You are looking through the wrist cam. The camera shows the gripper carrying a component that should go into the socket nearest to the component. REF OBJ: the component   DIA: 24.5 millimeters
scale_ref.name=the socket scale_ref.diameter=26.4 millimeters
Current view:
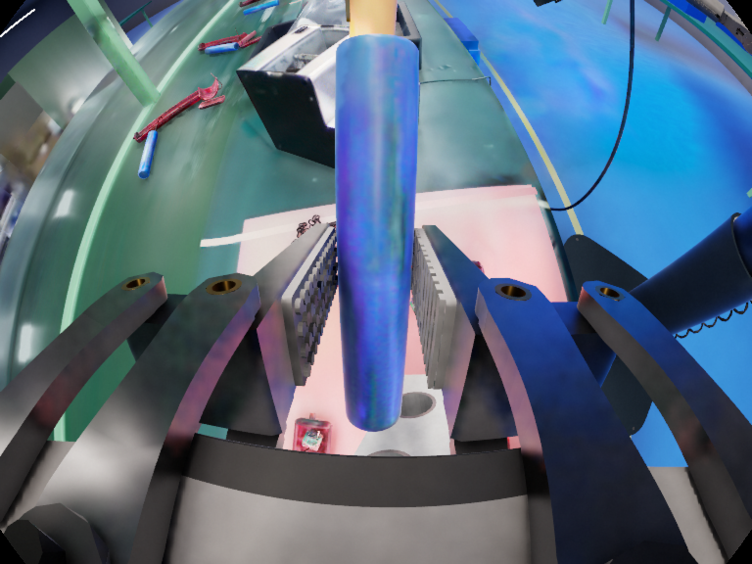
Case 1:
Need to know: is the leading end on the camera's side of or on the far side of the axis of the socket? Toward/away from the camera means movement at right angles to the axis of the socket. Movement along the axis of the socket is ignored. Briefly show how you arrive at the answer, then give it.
Leading end at (373, 413), socket at (385, 469)
Gap along the axis ≈ 33.7 mm
Pushed straight in, it lands at (384, 465)
Its miss has a component of 4.5 px away from the camera
Scale that way ≈ 1.32 px/mm
Offset = 4.5 / 1.32 = 3.4 mm
So: far side
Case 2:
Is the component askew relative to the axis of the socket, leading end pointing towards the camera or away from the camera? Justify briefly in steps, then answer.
If it were straight, the component would be seen about 56° from end-on
It's seen about 42° from end-on
Its tail end leans 56 - 42 = 14° towards the camera, so its leading end points away from the camera
So: away
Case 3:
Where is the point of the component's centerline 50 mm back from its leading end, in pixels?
(374, 319)
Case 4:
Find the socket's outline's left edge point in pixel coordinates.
(358, 474)
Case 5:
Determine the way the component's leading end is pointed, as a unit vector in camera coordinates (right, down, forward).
[-0.01, 0.92, 0.40]
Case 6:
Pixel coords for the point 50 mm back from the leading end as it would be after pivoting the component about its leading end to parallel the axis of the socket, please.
(352, 309)
